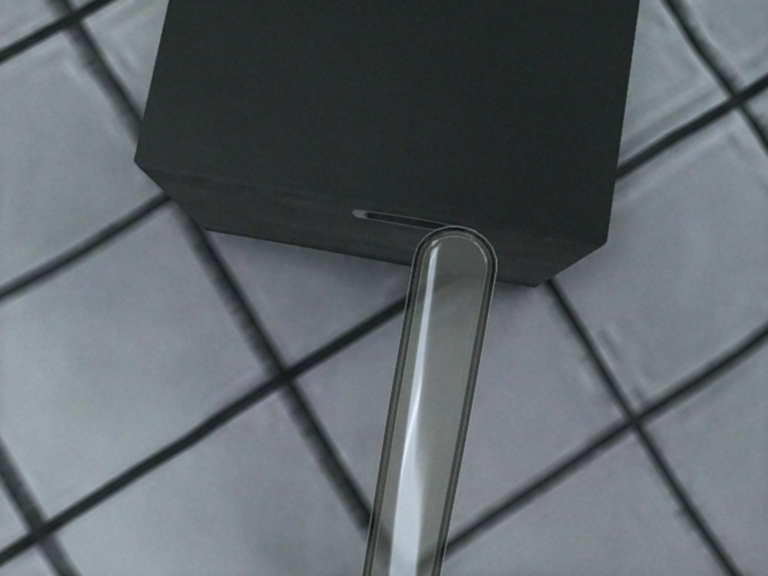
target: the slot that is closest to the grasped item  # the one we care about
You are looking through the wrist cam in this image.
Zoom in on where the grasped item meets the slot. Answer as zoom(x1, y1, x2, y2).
zoom(330, 180, 700, 550)
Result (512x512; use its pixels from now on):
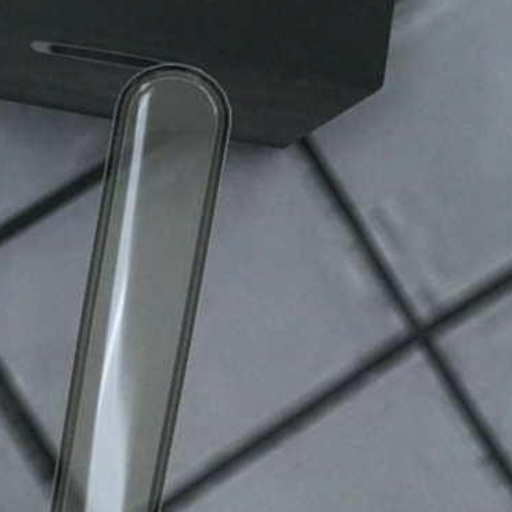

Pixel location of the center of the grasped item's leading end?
(182, 64)

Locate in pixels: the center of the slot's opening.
(117, 59)

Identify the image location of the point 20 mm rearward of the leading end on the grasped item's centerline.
(145, 281)

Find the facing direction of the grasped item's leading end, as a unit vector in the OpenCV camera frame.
[0.16, -0.98, -0.06]

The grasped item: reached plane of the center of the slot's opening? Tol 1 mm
Yes

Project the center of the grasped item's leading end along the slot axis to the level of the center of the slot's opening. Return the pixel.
(182, 60)

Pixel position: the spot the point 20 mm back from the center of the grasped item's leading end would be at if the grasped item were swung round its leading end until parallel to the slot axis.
(146, 285)

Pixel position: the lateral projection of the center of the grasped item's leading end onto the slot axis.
(116, 63)

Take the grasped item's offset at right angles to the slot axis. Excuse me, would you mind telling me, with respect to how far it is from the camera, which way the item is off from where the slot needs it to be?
Too near the camera

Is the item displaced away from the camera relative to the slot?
No

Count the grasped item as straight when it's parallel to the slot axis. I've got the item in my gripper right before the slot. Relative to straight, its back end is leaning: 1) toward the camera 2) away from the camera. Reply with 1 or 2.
2
